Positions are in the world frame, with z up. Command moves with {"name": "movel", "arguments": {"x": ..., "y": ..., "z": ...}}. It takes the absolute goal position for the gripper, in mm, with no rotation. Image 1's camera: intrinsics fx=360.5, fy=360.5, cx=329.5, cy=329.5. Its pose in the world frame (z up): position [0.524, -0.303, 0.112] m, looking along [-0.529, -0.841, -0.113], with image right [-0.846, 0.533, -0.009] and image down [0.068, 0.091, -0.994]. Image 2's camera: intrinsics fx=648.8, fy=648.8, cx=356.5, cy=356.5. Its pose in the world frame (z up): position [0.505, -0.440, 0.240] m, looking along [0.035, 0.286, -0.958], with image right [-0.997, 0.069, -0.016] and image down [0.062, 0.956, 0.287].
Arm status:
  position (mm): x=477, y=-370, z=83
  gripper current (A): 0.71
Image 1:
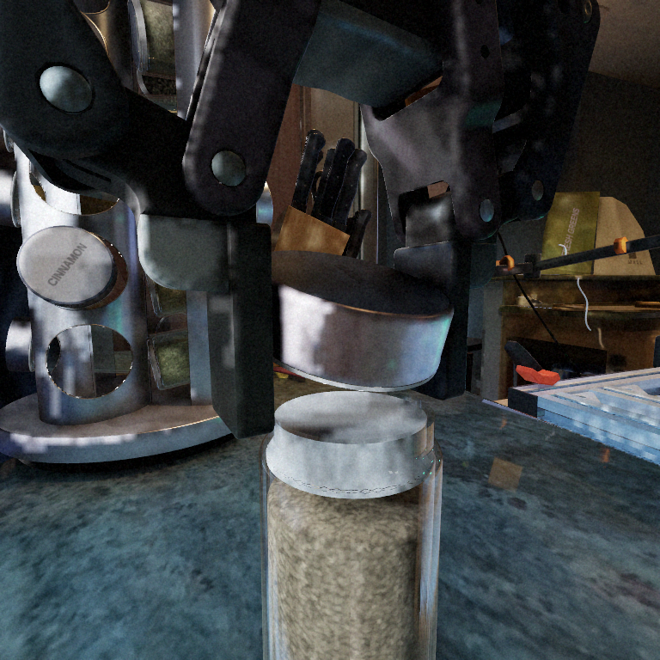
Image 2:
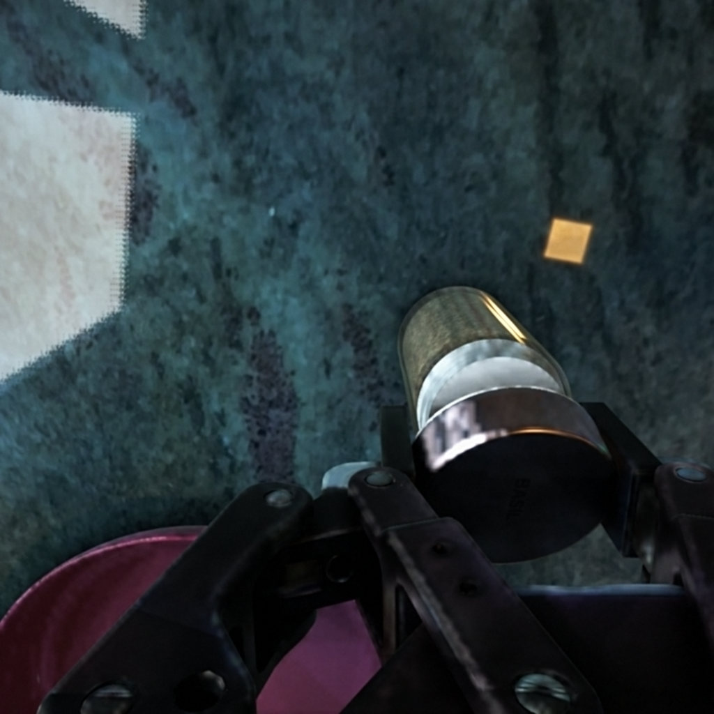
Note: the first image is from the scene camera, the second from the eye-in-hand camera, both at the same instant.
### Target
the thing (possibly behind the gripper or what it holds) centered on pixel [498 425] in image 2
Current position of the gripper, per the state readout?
x=477, y=-370, z=83
